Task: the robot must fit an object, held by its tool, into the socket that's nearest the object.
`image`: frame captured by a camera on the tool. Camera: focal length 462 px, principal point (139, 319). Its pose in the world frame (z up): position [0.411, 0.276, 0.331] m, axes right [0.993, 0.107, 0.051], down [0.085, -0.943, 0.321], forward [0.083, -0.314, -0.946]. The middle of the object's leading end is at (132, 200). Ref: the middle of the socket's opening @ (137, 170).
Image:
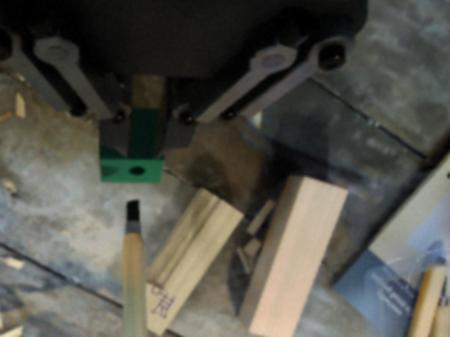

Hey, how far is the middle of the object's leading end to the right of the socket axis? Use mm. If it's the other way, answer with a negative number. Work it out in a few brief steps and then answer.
Leading end at (132, 200), socket at (137, 170)
Gap along the axis ≈ 18.4 mm
Pushed straight in, it lands at (132, 168)
Its miss has a component of 4.6 px to the left
Scale that way ≈ 1.81 px/mm
Offset = 4.6 / 1.81 = 2.5 mm
=> -2.5
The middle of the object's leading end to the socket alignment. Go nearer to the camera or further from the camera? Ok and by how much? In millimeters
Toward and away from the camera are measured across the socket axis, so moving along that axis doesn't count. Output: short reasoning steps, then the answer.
Leading end at (132, 200), socket at (137, 170)
Gap along the axis ≈ 18.4 mm
Pushed straight in, it lands at (132, 168)
Its miss has a component of 2.2 px nearer to the camera
Scale that way ≈ 0.92 px/mm
Offset = 2.2 / 0.92 = 2.4 mm
=> 2.4 mm further
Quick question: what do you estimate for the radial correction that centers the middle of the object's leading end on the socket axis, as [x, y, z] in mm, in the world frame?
[2.8, -0.9, -2.0]
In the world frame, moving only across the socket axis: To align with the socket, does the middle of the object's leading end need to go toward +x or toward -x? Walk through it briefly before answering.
Move to the right ≈ 2.5 mm, along [0.99, 0.12, 0.04]
Move further from the camera ≈ 2.4 mm, along [0.09, -0.49, -0.87]
x: 2.5 × 0.99 + 2.4 × 0.09 = 2.7 mm
=> +x
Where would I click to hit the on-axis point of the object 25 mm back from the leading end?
(133, 243)
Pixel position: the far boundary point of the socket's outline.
(137, 175)
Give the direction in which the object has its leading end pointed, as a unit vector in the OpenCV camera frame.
[-0.02, -0.98, 0.19]
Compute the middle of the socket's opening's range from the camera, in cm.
27.0 cm
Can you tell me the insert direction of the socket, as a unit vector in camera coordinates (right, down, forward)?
[-0.01, -0.98, 0.19]
